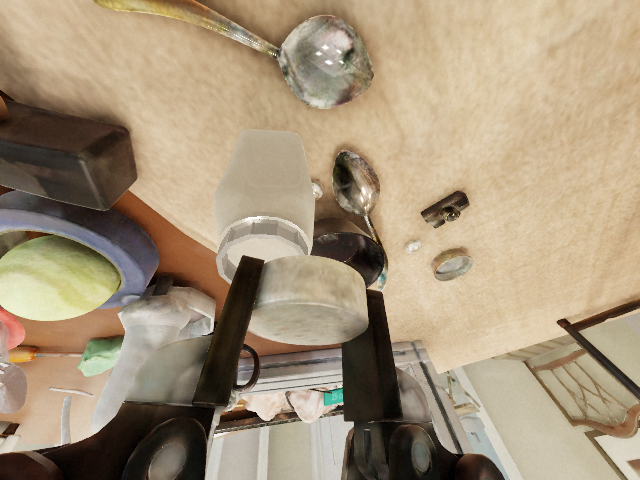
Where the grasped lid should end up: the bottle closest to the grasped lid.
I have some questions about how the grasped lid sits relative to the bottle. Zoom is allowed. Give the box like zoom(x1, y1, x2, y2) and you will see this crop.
zoom(120, 50, 460, 390)
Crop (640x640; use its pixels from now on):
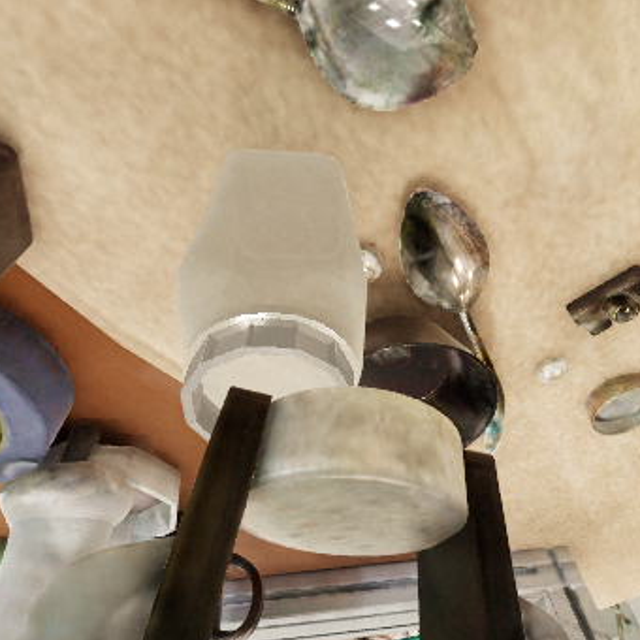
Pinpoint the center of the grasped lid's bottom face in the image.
(354, 442)
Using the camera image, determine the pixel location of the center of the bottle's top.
(271, 410)
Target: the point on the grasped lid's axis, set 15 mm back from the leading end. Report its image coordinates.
(348, 521)
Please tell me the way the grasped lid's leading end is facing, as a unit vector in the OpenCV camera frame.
[0.04, -0.77, 0.63]
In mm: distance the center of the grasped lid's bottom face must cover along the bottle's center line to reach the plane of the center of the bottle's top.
9.6 mm
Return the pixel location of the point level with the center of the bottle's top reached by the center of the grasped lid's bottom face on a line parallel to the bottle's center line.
(351, 406)
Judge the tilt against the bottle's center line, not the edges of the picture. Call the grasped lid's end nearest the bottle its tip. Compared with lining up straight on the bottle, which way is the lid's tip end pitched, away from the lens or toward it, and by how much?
Toward the lens, 10°
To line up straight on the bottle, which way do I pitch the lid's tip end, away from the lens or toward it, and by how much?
Away from the lens, 10°
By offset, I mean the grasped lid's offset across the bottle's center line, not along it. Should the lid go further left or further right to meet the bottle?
left
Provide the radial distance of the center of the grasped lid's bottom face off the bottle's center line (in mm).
16.7 mm
